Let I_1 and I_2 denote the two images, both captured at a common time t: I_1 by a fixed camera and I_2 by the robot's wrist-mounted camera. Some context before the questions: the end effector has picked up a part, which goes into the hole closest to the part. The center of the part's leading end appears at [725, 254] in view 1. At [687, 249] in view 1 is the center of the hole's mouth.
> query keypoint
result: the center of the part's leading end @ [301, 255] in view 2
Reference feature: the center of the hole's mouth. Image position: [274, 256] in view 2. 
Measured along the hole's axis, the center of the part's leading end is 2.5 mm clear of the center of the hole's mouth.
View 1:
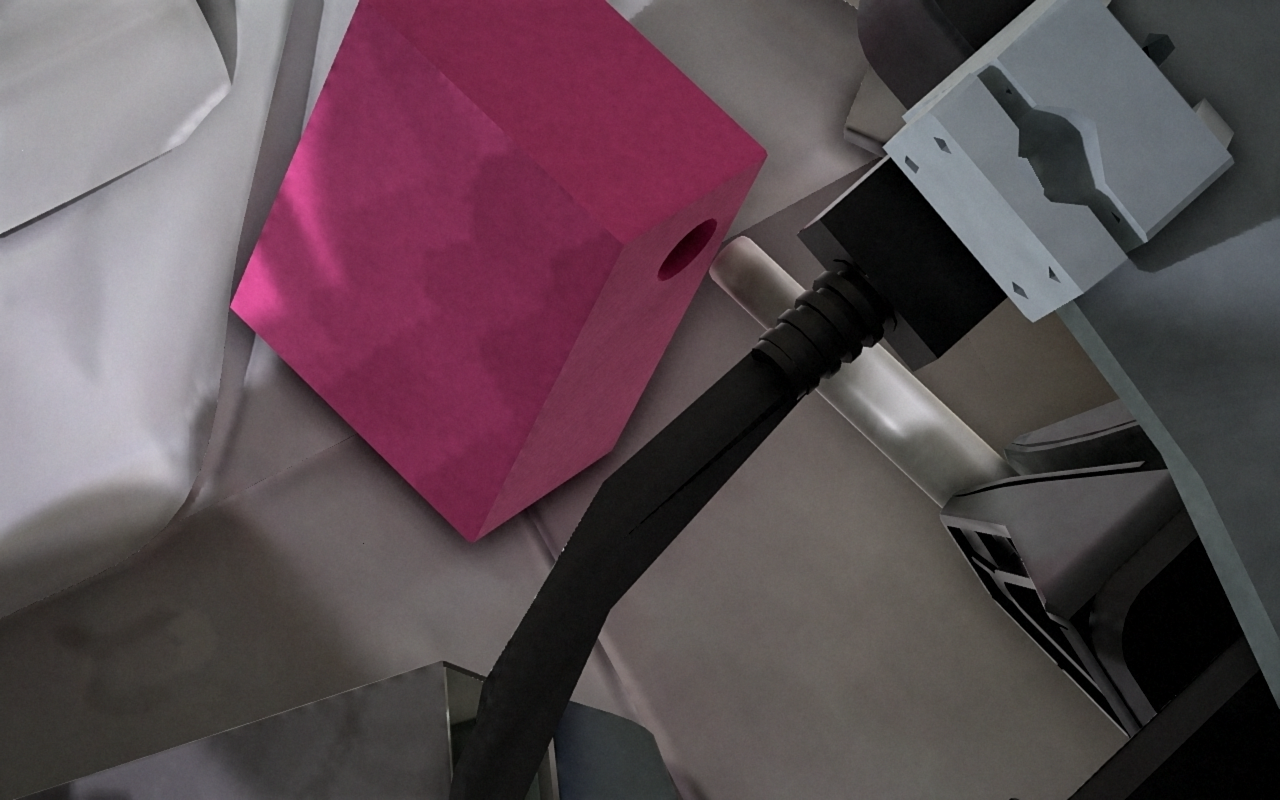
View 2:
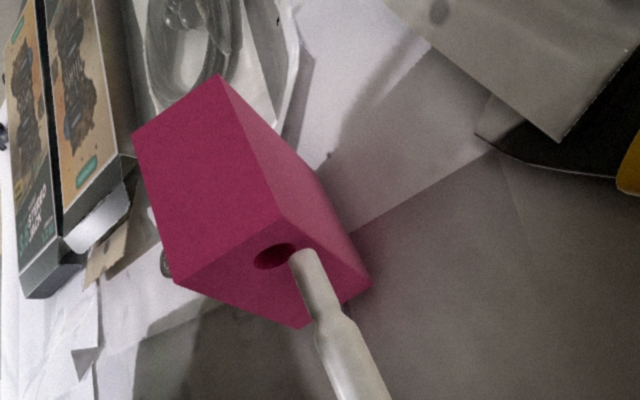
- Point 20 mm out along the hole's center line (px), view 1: [813, 369]
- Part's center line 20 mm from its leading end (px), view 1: [852, 371]
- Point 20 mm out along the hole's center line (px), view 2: [311, 344]
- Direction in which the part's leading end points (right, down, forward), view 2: [-0.38, -0.76, 0.53]
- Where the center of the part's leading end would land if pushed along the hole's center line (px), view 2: [296, 246]
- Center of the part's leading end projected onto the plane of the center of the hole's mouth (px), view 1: [710, 239]

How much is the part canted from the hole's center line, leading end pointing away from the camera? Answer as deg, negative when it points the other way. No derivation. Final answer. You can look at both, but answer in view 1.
+1

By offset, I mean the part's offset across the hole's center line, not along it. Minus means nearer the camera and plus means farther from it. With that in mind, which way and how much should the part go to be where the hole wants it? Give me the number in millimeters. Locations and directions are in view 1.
-4.2 mm

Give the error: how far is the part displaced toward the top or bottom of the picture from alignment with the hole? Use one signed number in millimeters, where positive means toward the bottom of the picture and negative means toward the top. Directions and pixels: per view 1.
-2.6 mm

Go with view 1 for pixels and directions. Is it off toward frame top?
Yes

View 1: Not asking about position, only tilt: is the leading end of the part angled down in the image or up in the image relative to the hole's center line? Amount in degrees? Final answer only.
0°
